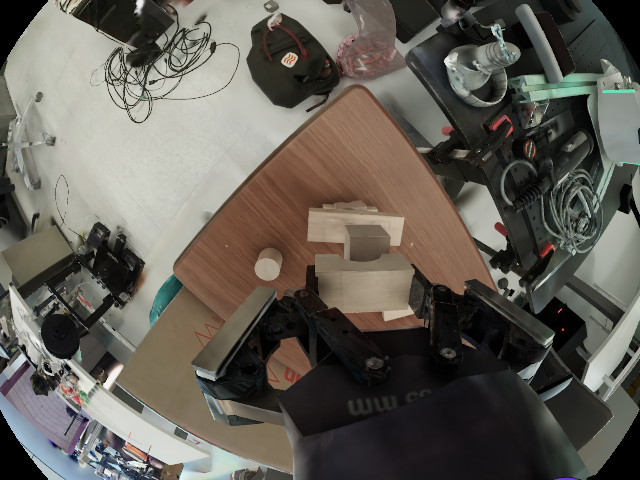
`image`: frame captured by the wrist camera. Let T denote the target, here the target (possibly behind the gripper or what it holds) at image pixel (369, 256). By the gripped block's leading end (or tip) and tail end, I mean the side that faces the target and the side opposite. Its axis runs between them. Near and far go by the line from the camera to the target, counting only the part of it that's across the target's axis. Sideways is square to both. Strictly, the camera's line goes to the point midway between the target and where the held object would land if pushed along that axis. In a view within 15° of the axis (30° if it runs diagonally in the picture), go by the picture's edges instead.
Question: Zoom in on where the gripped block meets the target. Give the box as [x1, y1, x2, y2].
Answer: [300, 190, 450, 340]
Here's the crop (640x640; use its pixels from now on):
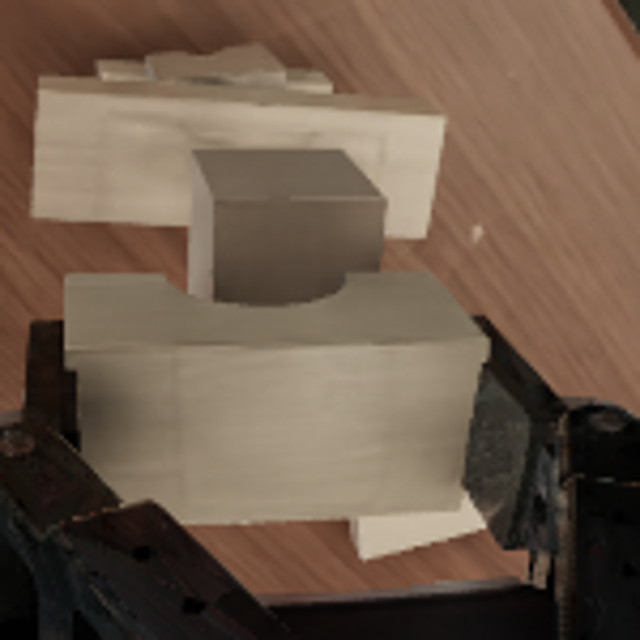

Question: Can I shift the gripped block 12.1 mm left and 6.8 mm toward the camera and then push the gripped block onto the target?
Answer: Not yet. That move goes the wrong way. Swing the gripped block's tail end 3 degrees away from the camera, pivoting on its leading end. Move the gripped block 12.1 mm right and 6.8 mm toward the camera. Then slide it straight on.

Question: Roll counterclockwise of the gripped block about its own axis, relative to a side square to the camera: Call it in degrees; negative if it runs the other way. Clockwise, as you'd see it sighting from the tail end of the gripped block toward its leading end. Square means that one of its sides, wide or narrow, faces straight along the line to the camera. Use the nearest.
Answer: -23

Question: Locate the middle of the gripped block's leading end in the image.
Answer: (247, 353)

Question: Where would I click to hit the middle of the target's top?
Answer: (297, 284)

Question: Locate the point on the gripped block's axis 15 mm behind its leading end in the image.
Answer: (263, 394)

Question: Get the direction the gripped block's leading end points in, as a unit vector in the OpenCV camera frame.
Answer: [-0.02, -0.29, 0.96]

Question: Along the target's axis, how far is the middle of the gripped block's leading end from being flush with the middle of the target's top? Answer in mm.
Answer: 2.5 mm

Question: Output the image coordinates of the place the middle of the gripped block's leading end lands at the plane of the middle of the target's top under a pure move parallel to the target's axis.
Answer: (245, 346)

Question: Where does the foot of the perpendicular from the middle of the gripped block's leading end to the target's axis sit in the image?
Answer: (300, 291)

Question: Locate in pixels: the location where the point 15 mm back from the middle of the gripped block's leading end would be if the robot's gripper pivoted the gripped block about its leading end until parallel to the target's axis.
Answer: (264, 399)

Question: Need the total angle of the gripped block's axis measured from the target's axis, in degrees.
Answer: 3
